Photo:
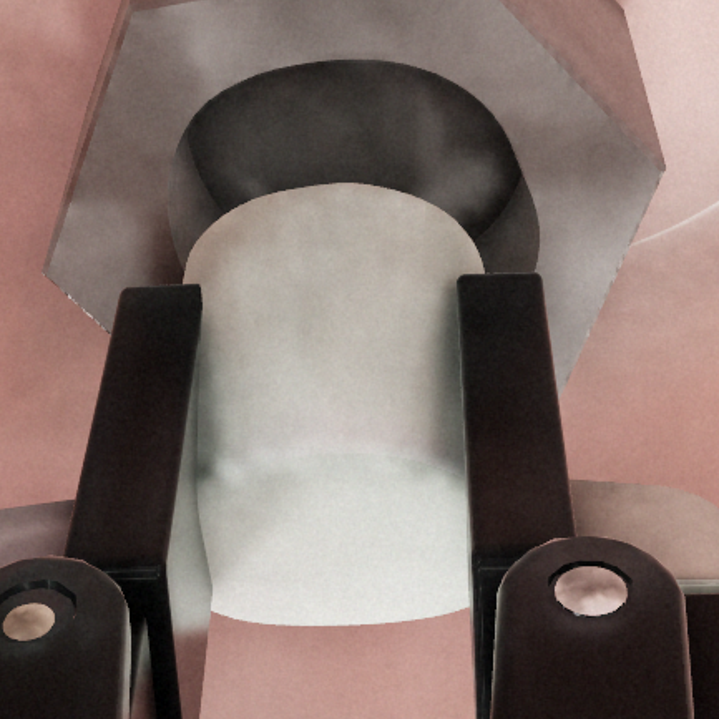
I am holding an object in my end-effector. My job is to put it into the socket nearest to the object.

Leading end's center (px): [338, 270]
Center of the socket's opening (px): [349, 224]
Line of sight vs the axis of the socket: 33 degrees
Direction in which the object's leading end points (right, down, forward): [-0.01, -0.66, 0.75]
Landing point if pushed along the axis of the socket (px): [339, 246]

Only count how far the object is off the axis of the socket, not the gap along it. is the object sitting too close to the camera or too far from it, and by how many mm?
too far from the camera, 2.5 mm

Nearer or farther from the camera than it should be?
farther

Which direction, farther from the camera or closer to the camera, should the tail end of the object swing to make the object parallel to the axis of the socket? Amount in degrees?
19 degrees closer

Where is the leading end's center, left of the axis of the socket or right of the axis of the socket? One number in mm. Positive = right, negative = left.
-0.9

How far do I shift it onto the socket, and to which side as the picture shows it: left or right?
0.9 mm to the right
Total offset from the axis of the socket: 2.6 mm
